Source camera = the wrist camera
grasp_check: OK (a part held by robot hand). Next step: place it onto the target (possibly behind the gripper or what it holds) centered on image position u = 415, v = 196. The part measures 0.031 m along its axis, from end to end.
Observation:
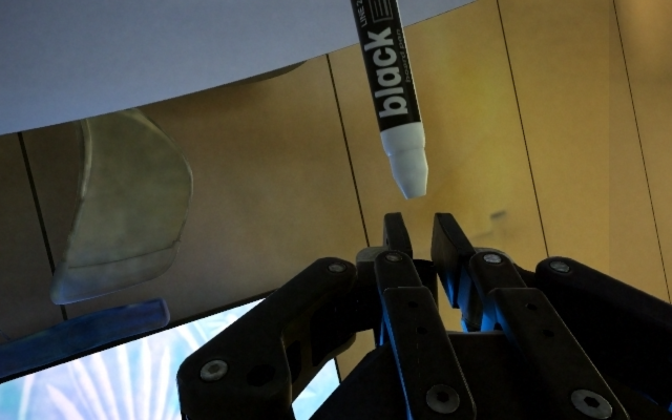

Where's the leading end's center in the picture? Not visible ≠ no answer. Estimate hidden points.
(417, 262)
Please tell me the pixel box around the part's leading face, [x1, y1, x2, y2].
[398, 258, 437, 267]
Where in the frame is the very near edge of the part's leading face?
(418, 267)
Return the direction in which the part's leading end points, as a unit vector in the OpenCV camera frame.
[0.02, -1.00, -0.09]
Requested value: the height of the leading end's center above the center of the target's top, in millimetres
26.4
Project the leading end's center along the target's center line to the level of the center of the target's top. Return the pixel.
(403, 199)
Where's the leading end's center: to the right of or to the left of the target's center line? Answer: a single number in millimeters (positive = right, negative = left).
-4.9
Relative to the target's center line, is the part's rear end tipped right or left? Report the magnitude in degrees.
13.9° left
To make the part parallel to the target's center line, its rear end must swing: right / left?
right
